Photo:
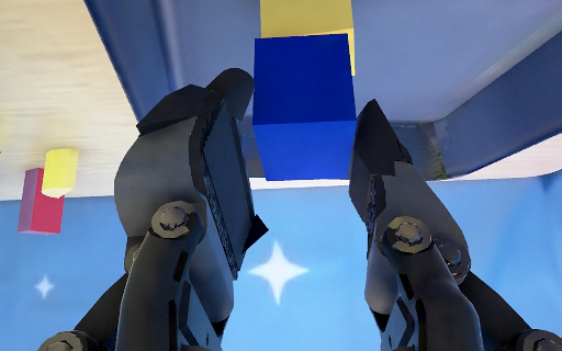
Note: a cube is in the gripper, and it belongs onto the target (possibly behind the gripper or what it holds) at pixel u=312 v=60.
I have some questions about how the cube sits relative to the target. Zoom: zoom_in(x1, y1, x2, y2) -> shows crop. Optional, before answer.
zoom_in(200, 0, 410, 210)
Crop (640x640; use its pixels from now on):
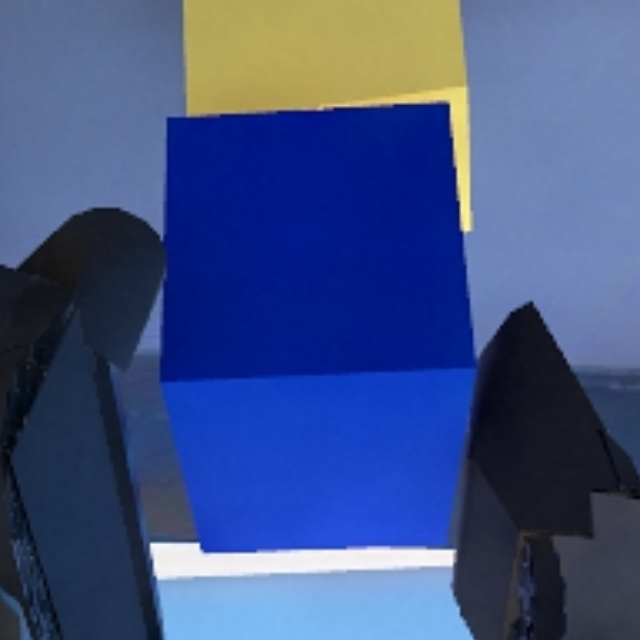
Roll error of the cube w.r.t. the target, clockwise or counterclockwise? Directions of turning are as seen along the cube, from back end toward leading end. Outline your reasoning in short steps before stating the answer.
Across its leading end, its midline runs from x=187, y=236 to x=436, y=223
Matched to the target, that would run from x=190, y=245 to x=436, y=214
So it's rolled about 7° clockwise
So: Clockwise
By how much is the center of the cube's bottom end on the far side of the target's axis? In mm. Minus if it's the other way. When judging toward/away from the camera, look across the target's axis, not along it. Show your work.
Leading end at x=311, y=230, target at x=341, y=183
Gap along the axis ≈ 4.2 mm
Pushed straight on, it lands at x=309, y=195
Its miss has a component of 9.3 px to the far side
Scale that way ≈ 4.91 px/mm
Offset = 9.3 / 4.91 = 1.9 mm
So: 1.9
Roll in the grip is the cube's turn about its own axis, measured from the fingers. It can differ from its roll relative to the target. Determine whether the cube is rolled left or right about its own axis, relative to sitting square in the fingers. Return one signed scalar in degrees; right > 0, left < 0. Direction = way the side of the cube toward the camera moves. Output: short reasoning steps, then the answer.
Across its leading end, its midline runs from x=187, y=236 to x=436, y=223
Square in the fingers, that would run from x=187, y=236 to x=436, y=223
So it's rolled about 0°
So: 0
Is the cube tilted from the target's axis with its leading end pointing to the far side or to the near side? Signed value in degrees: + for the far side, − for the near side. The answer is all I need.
10
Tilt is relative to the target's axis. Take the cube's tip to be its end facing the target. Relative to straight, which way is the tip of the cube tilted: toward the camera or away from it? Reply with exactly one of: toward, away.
away
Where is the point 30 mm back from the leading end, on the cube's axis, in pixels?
x=320, y=474
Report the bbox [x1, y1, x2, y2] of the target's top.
[186, 86, 472, 260]
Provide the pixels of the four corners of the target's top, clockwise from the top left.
x=186, y=124, x=469, y=86, x=472, y=233, x=239, y=260
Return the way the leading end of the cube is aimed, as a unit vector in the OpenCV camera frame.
[-0.01, -0.90, 0.43]
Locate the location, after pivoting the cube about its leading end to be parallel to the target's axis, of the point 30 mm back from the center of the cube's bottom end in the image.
x=323, y=494
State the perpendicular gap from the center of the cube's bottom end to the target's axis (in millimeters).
4.0 mm
